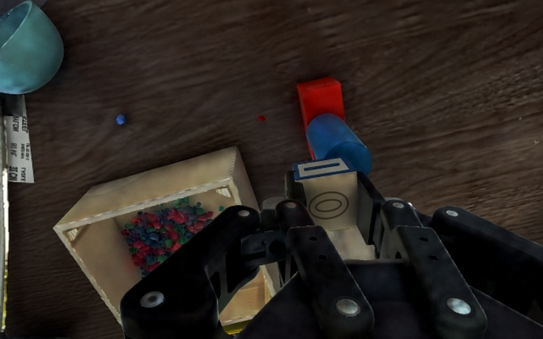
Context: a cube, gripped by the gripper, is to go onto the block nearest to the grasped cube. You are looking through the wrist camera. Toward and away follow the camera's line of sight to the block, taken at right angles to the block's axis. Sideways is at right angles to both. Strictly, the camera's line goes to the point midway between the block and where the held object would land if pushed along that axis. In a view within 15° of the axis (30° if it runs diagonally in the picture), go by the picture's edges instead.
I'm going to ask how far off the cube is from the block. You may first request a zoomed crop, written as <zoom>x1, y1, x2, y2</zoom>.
<zoom>270, 80, 440, 250</zoom>
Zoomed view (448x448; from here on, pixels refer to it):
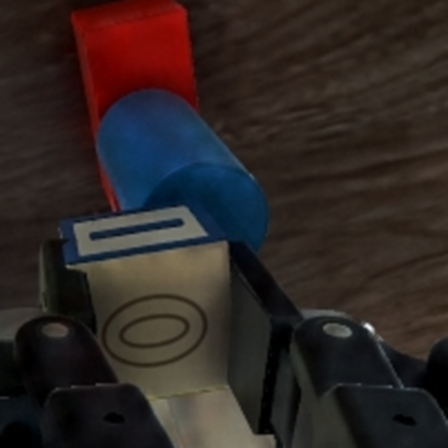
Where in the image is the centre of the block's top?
(203, 227)
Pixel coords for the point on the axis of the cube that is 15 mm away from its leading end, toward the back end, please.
(145, 302)
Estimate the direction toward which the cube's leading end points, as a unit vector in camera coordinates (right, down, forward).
[-0.02, -0.30, 0.95]
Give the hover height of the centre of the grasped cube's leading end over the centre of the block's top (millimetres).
4.4
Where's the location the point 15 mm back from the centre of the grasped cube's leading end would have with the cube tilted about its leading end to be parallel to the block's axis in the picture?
(147, 311)
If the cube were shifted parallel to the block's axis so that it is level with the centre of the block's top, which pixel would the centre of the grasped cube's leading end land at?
(130, 266)
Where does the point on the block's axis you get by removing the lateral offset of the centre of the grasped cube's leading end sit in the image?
(209, 235)
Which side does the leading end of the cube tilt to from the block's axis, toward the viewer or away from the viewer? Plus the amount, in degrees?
7 deg away
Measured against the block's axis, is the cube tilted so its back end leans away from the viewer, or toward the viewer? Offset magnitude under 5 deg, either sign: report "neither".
toward
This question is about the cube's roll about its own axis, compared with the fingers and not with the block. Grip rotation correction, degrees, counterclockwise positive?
-9°
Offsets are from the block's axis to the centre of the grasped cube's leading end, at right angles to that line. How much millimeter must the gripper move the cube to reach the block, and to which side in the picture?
18.1 mm to the right
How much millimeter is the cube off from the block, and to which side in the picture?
18.1 mm to the left
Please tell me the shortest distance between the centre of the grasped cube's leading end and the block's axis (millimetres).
18.1
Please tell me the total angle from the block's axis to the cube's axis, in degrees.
8
